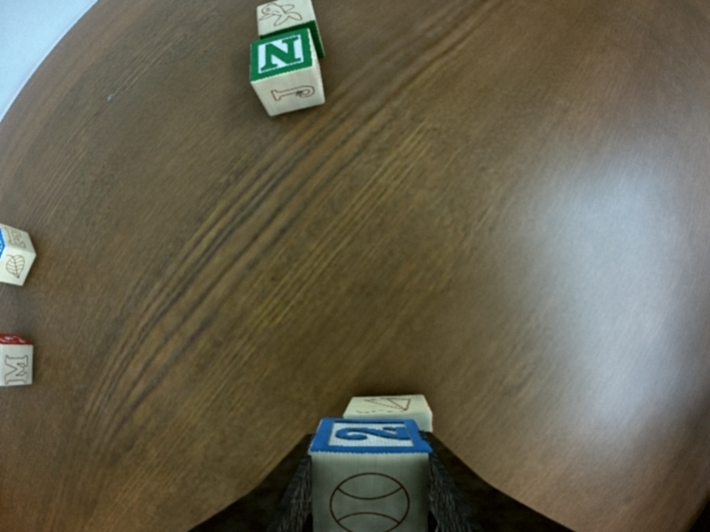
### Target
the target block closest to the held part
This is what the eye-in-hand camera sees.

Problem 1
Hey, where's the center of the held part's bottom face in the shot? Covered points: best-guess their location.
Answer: (367, 460)

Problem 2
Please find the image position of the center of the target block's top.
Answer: (388, 456)

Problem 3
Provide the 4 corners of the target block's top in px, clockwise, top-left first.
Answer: (340, 415), (433, 412), (432, 492), (344, 494)

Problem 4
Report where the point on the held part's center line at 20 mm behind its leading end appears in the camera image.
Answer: (368, 487)

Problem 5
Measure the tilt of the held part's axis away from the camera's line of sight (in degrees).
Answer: 23

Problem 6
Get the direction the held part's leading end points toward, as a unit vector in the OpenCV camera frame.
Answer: [0.02, 0.17, 0.99]

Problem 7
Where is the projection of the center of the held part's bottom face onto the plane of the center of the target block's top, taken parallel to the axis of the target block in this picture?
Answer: (367, 457)

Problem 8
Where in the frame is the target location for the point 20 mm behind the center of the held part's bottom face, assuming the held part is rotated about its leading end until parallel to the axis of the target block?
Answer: (362, 487)

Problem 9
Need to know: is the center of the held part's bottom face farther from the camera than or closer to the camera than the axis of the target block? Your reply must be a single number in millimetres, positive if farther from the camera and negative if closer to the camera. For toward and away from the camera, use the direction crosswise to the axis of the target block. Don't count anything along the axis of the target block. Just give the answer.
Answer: 0.9

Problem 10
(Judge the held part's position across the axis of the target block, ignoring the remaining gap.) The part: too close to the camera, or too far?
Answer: Too far

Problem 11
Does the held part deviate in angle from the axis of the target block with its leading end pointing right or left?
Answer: left

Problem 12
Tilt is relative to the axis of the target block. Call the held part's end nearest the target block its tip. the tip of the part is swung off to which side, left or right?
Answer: left

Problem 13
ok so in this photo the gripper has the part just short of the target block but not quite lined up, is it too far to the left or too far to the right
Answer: too far to the left

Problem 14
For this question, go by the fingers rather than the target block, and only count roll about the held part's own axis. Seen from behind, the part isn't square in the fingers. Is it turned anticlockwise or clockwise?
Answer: clockwise

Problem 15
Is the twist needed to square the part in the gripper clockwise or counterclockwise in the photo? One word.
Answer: counterclockwise
